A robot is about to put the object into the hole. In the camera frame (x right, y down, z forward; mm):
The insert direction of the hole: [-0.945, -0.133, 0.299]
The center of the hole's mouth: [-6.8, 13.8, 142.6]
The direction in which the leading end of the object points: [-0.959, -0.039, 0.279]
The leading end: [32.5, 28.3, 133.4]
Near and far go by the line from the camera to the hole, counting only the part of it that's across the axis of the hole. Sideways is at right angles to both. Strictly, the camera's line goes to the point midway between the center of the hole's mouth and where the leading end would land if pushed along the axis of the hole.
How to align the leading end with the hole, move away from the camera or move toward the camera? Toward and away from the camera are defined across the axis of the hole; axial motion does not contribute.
toward
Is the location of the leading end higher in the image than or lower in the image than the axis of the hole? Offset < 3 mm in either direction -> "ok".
lower
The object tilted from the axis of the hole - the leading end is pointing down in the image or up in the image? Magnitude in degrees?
down, 5.5 degrees
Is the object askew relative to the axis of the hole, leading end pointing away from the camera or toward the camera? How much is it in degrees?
toward, 0.4 degrees
